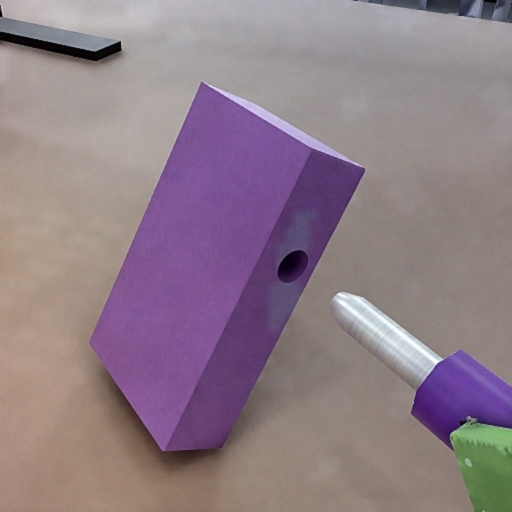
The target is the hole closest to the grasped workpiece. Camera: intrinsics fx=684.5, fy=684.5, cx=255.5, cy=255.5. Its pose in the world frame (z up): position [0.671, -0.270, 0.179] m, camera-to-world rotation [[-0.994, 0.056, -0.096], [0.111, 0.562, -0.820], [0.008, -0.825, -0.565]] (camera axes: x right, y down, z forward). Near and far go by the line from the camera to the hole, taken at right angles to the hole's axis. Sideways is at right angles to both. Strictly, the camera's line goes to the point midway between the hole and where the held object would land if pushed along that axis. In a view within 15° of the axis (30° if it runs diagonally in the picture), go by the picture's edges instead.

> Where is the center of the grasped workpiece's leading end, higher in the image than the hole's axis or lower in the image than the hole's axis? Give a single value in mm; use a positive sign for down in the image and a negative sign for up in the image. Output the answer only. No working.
-1
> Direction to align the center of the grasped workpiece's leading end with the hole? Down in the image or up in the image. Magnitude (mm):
1 mm down
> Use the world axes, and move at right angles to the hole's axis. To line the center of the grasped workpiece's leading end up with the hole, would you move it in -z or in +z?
-z
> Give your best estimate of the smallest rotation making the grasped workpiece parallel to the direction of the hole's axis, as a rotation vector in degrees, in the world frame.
[3, 1, -3]
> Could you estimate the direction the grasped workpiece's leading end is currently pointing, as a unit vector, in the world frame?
[0.50, -0.86, 0.05]
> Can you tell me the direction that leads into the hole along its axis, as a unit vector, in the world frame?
[0.46, -0.89, 0.00]
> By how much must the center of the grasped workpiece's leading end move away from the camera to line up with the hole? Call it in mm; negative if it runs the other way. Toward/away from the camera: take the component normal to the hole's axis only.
2
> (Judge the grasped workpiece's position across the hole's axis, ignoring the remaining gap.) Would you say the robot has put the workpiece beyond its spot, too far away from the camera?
No
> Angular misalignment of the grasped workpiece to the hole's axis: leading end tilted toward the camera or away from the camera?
toward
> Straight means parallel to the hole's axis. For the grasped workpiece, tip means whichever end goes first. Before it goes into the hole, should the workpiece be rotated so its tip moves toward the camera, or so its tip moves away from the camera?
It should be rotated so its tip moves away from the camera.
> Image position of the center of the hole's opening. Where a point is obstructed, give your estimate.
(292, 266)
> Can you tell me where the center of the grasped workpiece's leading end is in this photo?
(337, 300)
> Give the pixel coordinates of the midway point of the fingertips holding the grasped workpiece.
(505, 448)
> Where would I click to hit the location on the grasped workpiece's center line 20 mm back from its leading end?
(390, 344)
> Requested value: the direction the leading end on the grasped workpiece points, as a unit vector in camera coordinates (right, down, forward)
[-0.60, -0.50, 0.63]
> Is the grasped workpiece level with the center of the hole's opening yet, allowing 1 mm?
no
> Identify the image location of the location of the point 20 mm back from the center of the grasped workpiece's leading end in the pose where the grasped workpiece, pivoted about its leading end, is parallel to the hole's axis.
(388, 342)
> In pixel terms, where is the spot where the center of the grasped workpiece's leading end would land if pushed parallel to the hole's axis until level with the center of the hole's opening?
(290, 262)
